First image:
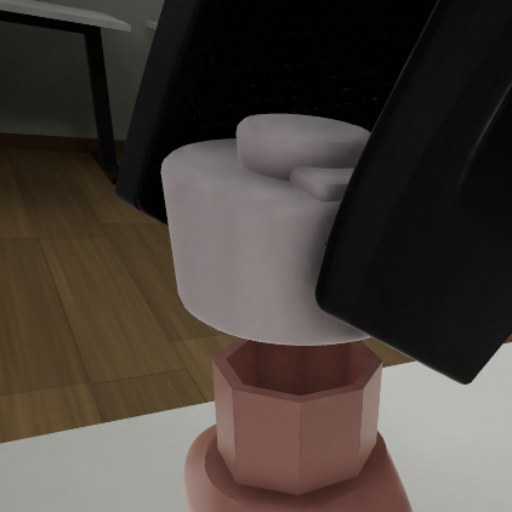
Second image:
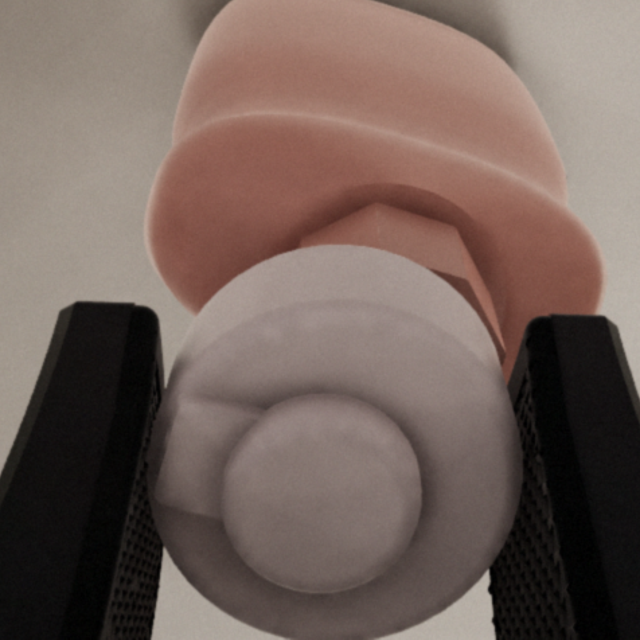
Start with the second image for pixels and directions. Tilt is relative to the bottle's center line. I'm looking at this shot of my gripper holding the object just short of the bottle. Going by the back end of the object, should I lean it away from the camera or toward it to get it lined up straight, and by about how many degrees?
Away from the camera, 3°
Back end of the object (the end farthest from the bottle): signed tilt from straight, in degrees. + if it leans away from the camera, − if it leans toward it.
-3°
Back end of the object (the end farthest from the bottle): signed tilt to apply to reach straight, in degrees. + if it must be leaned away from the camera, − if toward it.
3°
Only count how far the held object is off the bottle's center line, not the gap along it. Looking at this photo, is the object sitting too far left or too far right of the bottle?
It's sitting too far left.
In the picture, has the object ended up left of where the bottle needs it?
Yes
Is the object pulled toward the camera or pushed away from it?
pulled
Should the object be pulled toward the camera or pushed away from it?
pushed
